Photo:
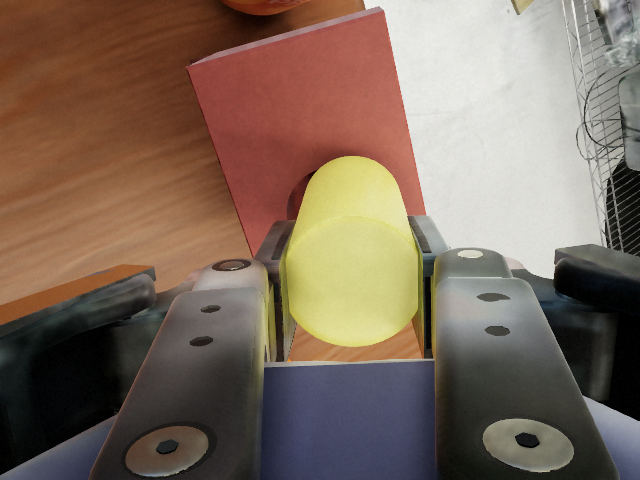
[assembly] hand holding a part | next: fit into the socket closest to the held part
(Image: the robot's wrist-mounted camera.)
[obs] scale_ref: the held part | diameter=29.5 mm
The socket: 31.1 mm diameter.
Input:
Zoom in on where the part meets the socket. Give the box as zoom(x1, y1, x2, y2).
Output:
zoom(220, 90, 550, 420)
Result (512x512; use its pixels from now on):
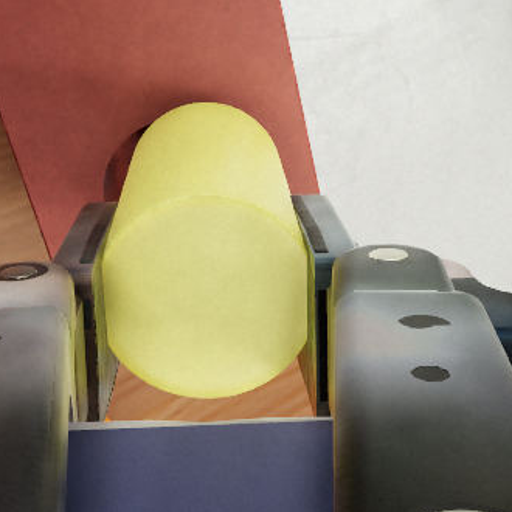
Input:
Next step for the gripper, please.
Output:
Tilt the part's tail end 5 deg away from the camera, pivoting on its leading end. Shift the part 5.0 mm left and 5.3 mm away from the camera. Then slide it straight in.
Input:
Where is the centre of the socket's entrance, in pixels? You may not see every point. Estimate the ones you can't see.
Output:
x=179, y=192
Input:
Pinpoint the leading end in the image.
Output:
x=205, y=176
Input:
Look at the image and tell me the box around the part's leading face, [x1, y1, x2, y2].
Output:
[130, 102, 280, 246]
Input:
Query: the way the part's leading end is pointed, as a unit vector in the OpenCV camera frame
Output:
[0.06, -0.34, 0.94]
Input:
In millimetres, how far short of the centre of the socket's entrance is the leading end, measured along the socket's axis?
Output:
3.9 mm
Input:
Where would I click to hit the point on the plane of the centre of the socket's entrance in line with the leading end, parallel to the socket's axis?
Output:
x=205, y=169
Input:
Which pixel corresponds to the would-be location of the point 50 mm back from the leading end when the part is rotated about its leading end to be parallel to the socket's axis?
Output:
x=202, y=299
